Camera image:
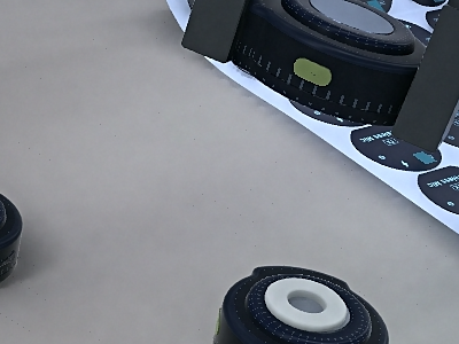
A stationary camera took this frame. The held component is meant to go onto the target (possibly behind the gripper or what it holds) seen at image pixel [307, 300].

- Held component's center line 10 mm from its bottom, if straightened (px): (337, 26)
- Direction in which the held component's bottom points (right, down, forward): [-0.34, 0.84, 0.42]
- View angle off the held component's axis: 73°
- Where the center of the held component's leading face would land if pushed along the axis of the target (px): (269, 272)
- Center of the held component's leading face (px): (321, 83)
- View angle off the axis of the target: 58°
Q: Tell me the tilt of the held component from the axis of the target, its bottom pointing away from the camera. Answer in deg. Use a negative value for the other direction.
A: -7
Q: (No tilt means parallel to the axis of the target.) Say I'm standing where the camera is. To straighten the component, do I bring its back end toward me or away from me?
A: Toward
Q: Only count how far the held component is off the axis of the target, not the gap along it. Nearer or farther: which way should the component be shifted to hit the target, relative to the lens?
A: Nearer
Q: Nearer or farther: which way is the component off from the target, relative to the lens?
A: Farther
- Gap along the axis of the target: 36.6 mm
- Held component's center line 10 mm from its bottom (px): (342, 25)
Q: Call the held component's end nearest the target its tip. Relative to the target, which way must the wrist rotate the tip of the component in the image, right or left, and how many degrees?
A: Right, 4 degrees
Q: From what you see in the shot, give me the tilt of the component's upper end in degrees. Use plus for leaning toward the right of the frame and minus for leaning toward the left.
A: 4°
